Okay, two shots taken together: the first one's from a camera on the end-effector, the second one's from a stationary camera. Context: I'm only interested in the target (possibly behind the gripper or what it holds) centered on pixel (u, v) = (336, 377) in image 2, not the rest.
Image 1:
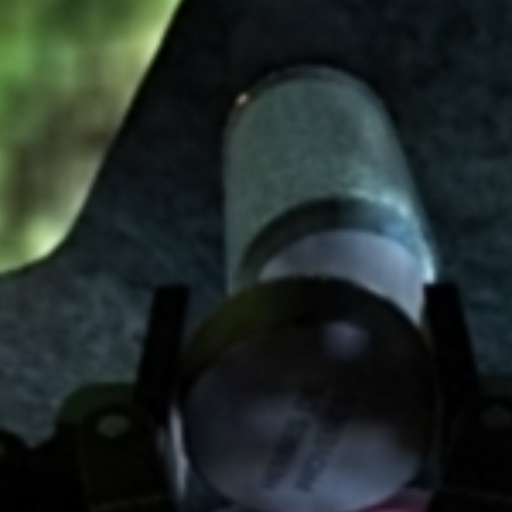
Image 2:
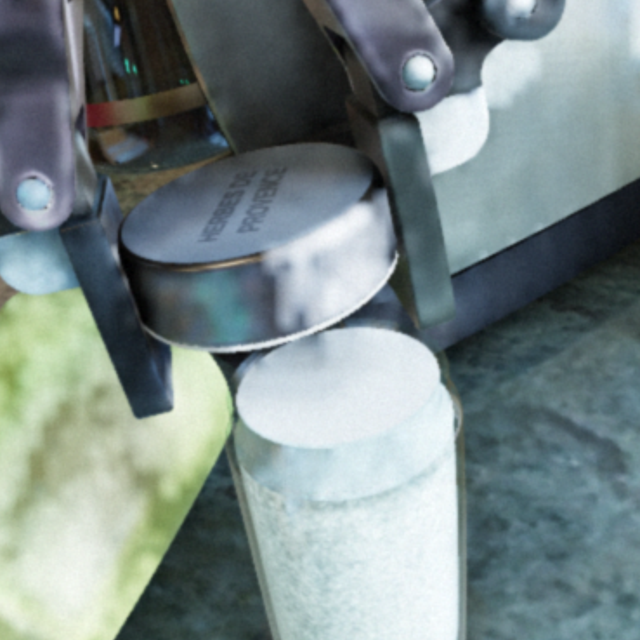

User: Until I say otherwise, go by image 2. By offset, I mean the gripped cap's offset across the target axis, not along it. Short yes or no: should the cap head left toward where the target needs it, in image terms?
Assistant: No
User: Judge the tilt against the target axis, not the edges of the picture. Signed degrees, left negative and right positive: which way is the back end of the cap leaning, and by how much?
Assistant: -3°
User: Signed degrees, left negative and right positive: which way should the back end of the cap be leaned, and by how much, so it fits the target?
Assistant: +3°
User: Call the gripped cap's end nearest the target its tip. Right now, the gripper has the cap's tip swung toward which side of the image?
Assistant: Right
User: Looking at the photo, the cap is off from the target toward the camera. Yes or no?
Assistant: No
